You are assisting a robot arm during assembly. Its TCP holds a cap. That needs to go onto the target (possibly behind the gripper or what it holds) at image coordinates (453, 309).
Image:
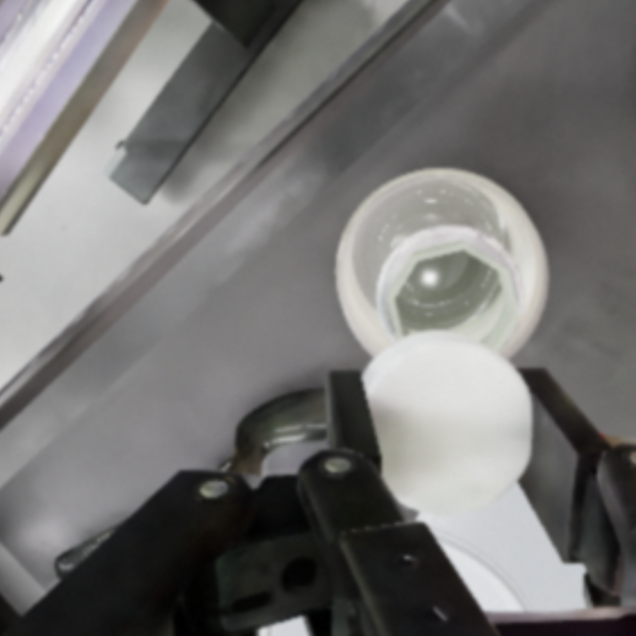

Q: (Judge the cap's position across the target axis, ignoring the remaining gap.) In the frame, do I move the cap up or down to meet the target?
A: up
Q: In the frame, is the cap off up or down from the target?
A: down
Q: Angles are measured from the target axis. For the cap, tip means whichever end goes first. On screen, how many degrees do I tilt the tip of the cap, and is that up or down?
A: 5°, up
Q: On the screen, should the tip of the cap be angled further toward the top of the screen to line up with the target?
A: Yes
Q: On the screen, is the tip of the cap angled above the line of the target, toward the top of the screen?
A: No
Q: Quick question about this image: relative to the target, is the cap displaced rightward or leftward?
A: It's displaced leftward.
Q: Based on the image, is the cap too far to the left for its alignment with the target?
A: Yes
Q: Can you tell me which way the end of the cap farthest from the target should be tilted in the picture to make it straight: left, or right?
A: Left
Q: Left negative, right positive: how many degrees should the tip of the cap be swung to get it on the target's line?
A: 7°
